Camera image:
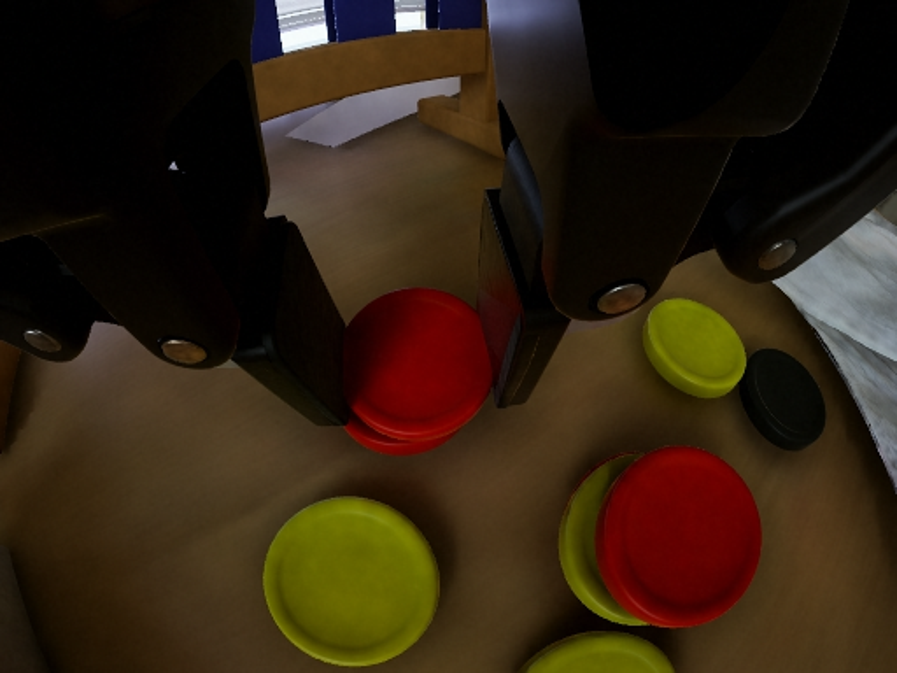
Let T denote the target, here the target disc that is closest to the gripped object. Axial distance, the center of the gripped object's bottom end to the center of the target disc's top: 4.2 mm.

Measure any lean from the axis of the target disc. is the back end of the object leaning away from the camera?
no
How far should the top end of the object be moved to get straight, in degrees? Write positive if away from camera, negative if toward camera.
+16°
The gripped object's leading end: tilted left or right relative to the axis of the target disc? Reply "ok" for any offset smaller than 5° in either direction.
ok
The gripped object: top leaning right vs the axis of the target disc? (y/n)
no
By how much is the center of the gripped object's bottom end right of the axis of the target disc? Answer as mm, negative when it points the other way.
+4
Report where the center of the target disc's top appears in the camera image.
(401, 378)
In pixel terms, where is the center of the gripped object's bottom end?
(416, 365)
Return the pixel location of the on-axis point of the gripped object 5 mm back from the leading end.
(414, 356)
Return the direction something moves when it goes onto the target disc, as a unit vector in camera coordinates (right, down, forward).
[0.01, 0.65, 0.76]
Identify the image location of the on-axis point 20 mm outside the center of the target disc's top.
(389, 313)
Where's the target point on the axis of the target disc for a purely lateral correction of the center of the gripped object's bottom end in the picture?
(399, 367)
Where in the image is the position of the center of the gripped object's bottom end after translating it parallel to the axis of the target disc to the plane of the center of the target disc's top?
(418, 377)
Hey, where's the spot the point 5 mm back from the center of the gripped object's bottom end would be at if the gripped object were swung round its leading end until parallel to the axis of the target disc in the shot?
(415, 350)
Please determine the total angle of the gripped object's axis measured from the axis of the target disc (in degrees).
16°
